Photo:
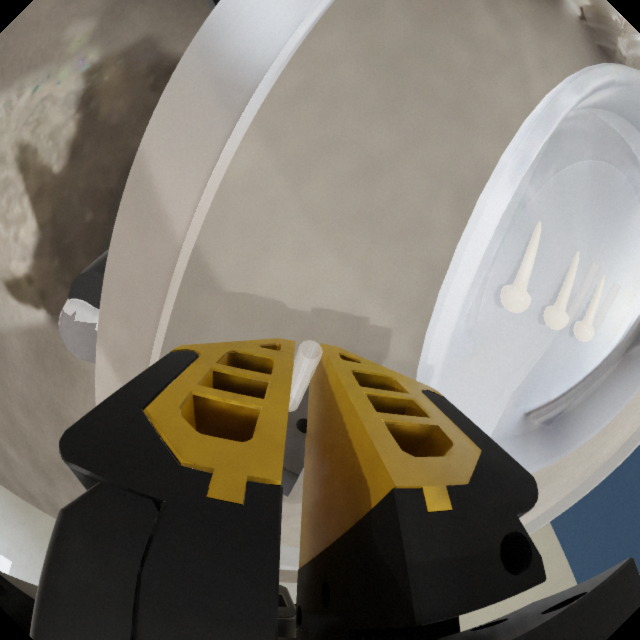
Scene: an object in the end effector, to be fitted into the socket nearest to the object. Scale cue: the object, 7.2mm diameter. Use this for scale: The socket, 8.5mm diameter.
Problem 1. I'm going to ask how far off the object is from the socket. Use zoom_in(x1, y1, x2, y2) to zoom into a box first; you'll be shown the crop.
zoom_in(200, 320, 360, 480)
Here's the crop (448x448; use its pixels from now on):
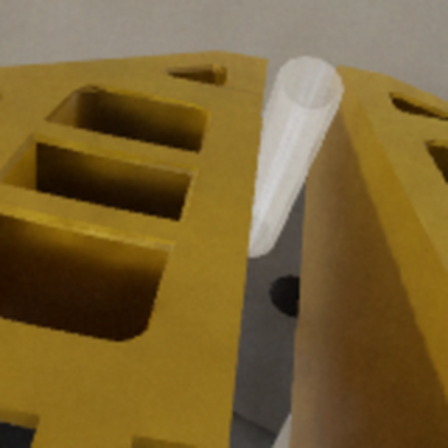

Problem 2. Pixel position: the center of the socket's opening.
(296, 296)

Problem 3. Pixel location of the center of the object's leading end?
(251, 233)

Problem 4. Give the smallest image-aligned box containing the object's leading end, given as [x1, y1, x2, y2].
[225, 209, 276, 256]

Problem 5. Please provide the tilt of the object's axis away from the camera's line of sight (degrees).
22.2°

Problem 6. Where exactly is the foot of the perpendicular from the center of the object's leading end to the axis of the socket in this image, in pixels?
(318, 245)

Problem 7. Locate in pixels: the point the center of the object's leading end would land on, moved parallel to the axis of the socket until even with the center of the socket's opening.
(233, 285)

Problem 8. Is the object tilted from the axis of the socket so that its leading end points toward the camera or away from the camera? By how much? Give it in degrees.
Away, 22.8°

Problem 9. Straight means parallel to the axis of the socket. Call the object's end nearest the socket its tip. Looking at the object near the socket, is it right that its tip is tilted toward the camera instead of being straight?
No

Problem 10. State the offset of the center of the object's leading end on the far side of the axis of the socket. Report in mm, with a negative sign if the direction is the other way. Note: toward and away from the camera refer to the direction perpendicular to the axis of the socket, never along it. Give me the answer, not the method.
-2

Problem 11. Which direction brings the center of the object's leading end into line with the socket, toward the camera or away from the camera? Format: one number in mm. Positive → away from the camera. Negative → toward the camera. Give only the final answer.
2

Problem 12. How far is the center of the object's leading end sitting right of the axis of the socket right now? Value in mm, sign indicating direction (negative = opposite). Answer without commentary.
-9

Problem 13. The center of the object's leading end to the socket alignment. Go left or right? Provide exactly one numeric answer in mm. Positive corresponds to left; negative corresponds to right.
-9

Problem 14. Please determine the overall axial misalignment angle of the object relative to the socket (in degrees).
22.9°
